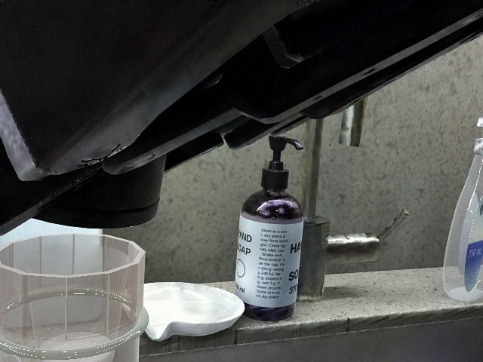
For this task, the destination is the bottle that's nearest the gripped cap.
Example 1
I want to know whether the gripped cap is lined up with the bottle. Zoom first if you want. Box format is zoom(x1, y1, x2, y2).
zoom(0, 70, 240, 310)
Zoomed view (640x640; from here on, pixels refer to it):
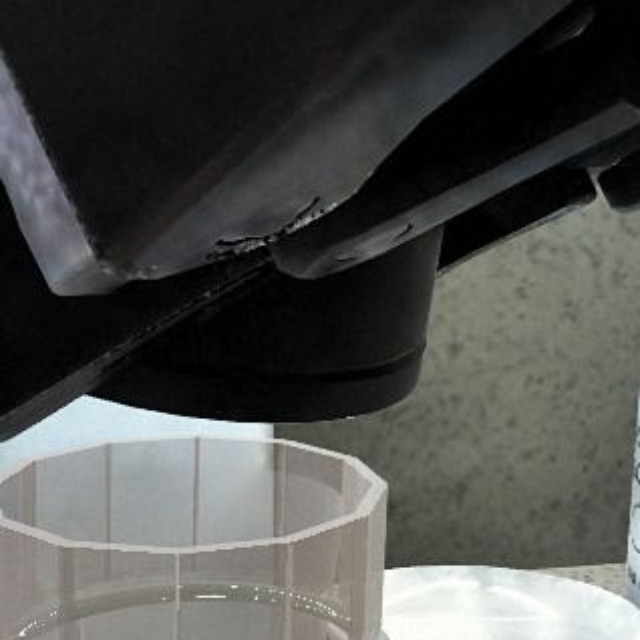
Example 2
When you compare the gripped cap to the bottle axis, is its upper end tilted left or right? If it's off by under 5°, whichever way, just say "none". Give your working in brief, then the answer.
Lower end at [194, 332]
10 mm back along its center line: [214, 227]
If it were straight, that would be at [196, 222]
The difference has a component of 17.7 px right
At about 11.82 px/mm, that's 17.7 / 11.82 = 1.5 mm
Its upper end leans asin(1.5 / 10) = 9° that way, so its lower end points left
=> Right
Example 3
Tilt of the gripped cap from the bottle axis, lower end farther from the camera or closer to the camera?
Farther
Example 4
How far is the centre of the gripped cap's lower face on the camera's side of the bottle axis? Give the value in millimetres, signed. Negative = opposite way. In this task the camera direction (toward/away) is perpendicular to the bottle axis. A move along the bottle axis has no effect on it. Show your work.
Lower end at [194, 332], bottle at [189, 485]
Gap along the axis ≈ 14.1 mm
Pushed straight on, it lands at [191, 483]
Its miss has a component of 1.9 px farther from the camera
Scale that way ≈ 3.29 px/mm
Offset = 1.9 / 3.29 = 0.6 mm
=> -0.6
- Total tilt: 12°
